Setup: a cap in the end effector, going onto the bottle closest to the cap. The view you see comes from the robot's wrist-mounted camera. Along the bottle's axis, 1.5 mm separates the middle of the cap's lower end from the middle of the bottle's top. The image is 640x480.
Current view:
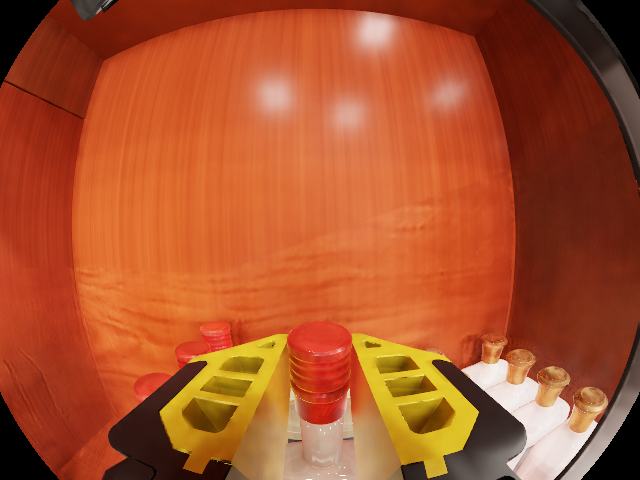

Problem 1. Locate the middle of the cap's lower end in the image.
(320, 407)

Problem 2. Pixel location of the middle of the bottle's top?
(321, 410)

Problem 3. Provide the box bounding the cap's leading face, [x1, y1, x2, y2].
[295, 390, 346, 425]

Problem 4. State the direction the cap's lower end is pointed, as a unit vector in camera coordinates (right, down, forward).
[0.02, 0.99, 0.15]

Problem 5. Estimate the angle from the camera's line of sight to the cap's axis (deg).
42.3°

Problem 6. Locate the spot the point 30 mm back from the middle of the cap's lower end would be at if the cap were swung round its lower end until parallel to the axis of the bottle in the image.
(318, 345)

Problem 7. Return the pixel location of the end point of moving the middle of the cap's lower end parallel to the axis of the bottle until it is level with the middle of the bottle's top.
(320, 409)

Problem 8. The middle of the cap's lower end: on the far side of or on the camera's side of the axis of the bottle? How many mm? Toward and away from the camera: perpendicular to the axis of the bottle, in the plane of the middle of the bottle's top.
far side, 0.3 mm

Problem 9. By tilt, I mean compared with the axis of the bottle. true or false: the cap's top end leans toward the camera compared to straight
true

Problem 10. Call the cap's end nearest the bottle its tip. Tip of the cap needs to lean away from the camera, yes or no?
No
